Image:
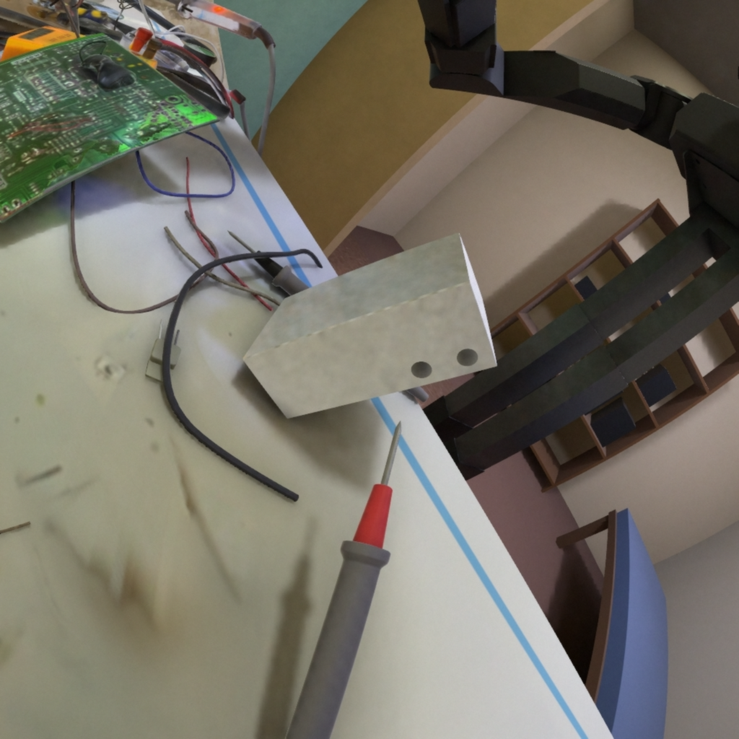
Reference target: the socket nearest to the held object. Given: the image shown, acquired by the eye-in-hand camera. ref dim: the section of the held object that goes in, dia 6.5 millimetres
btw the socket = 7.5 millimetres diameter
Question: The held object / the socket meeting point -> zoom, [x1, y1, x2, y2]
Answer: [330, 340, 490, 500]
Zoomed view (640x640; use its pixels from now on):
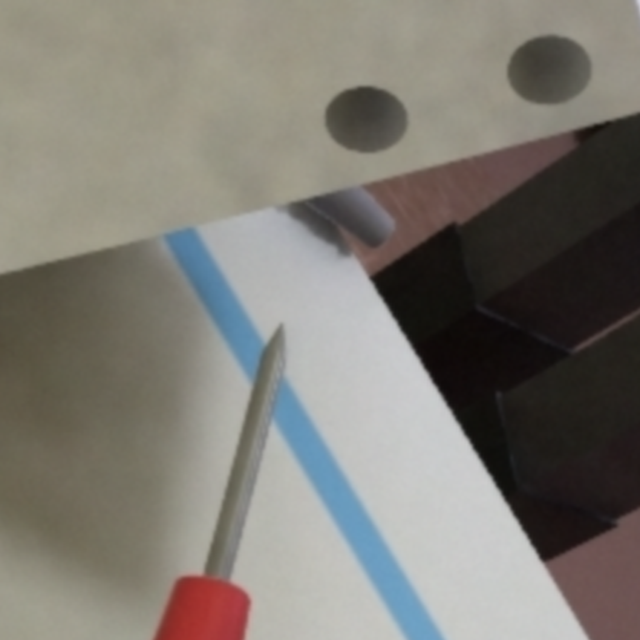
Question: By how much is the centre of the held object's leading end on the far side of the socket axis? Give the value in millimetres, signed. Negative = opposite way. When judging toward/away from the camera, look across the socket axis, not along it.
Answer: +1
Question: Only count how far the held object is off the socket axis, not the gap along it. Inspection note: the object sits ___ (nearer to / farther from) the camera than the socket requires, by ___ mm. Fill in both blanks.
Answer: Farther from, 1 mm
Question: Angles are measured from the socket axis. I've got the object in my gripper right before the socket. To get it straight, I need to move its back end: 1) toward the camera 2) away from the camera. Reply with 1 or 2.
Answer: 1
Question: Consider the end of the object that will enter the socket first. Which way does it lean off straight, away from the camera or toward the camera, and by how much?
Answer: Toward the camera, 18°
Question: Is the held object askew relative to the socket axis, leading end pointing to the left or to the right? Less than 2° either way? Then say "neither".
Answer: right
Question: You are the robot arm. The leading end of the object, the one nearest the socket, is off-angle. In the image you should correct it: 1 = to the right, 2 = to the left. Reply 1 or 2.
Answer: 2
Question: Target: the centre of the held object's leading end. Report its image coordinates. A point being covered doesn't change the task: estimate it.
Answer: [283, 321]
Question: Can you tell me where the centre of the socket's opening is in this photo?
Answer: [366, 120]
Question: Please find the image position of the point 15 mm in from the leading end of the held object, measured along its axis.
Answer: [236, 498]
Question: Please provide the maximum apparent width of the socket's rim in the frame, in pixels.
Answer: 84
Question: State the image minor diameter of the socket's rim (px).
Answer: 66
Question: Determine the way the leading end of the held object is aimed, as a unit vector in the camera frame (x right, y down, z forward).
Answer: [0.26, -0.81, 0.53]
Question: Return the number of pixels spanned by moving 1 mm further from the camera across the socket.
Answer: 8.8
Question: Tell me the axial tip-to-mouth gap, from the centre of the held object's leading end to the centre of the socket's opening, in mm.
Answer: 25
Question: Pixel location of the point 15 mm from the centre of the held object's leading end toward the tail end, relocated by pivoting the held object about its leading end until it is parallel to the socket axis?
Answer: [263, 471]
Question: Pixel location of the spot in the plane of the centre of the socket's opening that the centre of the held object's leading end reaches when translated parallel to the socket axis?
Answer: [306, 125]
